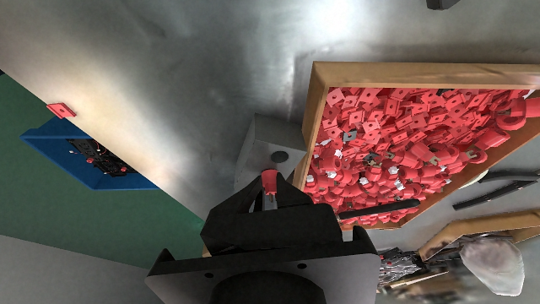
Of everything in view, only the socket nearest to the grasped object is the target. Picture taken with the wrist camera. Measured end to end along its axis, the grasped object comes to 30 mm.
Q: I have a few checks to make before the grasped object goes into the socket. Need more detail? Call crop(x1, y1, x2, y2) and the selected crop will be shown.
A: crop(230, 140, 330, 240)
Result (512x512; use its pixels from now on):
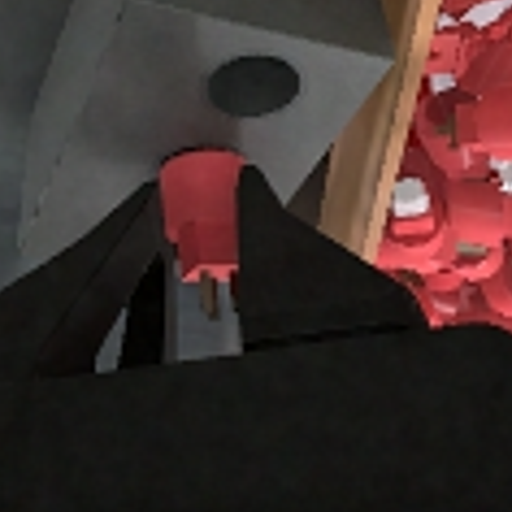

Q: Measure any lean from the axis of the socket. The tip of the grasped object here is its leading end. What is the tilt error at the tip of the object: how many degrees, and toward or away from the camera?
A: 15° toward the camera

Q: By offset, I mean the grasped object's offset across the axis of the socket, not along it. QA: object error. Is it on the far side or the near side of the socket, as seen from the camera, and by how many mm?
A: Near side, 8.0 mm

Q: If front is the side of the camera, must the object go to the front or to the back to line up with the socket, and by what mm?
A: To the back, 8.0 mm.

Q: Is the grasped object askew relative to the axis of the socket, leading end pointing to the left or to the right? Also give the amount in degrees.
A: 2° left

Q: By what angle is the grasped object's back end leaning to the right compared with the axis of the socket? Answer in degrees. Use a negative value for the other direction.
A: 2

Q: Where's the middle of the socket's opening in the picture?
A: x=200, y=172

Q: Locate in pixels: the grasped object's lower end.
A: x=202, y=165

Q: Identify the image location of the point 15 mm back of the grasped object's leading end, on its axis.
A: x=211, y=239

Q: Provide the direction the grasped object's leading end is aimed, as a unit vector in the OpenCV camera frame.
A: [-0.10, -0.88, 0.46]

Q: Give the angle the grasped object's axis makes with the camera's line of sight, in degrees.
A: 69

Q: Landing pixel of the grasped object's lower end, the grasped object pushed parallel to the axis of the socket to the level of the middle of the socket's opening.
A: x=201, y=148

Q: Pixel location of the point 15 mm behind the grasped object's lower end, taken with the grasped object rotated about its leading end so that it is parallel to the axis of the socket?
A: x=207, y=230
